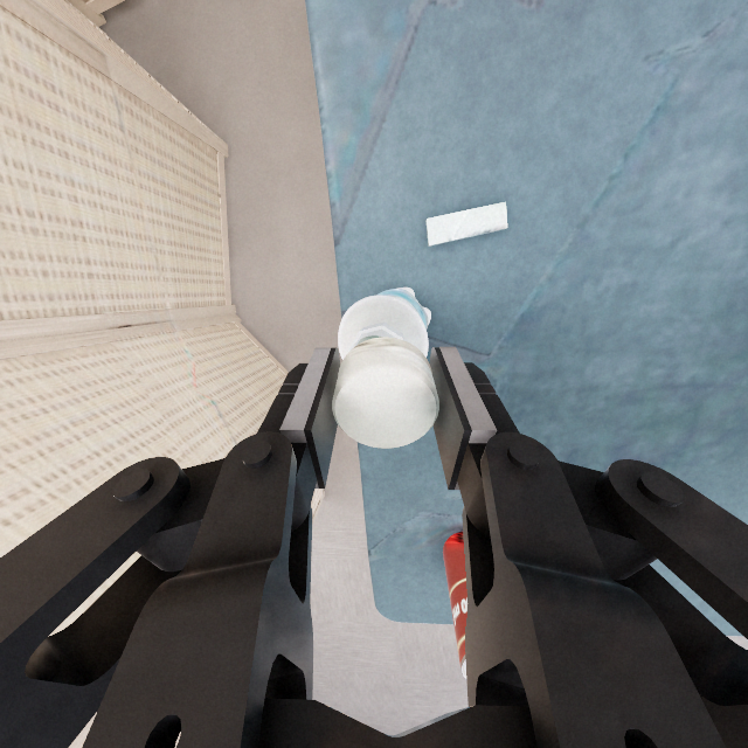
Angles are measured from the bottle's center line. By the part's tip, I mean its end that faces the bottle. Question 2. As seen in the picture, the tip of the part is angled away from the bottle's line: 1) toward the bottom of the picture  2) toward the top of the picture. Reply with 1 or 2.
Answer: 2
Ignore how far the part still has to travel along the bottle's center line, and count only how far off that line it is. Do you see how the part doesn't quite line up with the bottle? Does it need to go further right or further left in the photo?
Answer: It needs to go further left.
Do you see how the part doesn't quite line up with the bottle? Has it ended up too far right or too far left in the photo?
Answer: It's ended up too far right.
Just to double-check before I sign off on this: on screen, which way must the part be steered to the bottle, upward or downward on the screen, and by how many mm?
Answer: Upward, 2 mm
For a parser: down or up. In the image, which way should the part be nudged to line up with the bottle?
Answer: up
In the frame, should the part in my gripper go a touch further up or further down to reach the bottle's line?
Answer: up
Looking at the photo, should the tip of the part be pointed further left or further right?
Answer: It should be pointed further right.
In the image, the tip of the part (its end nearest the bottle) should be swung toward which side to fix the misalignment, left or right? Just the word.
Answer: right
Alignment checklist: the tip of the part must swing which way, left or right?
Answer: right
